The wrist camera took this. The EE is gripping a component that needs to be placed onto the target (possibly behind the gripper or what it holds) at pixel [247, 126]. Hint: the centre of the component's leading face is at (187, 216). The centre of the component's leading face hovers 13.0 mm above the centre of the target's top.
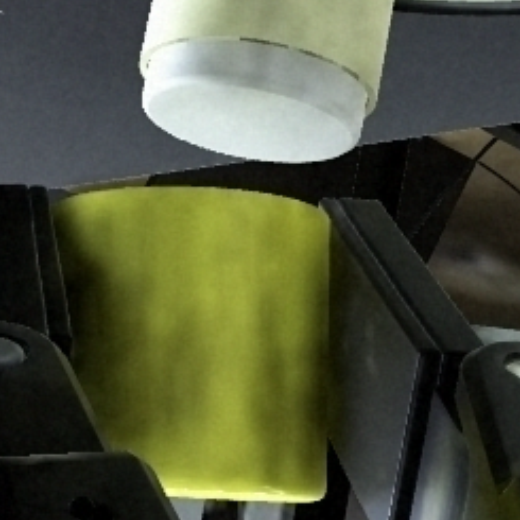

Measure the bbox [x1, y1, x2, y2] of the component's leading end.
[50, 185, 328, 242]

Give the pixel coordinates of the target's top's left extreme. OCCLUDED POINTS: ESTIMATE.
(139, 105)

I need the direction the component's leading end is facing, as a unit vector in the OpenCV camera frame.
[0.06, -0.97, 0.22]

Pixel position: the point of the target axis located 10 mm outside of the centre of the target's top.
(231, 208)

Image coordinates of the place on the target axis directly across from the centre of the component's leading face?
(226, 233)

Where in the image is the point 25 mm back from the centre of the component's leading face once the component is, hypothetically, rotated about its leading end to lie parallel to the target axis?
(141, 440)

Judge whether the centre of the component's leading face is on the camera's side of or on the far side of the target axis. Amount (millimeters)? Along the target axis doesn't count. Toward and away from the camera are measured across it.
Camera's side, 4 mm

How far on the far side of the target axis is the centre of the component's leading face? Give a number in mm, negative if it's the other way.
-4

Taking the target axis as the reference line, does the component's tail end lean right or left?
Right

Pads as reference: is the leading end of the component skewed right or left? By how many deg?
Right, 2°

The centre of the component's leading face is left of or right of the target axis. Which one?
Left

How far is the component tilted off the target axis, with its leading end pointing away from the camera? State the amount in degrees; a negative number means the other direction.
-4

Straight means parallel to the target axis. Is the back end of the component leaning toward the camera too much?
No
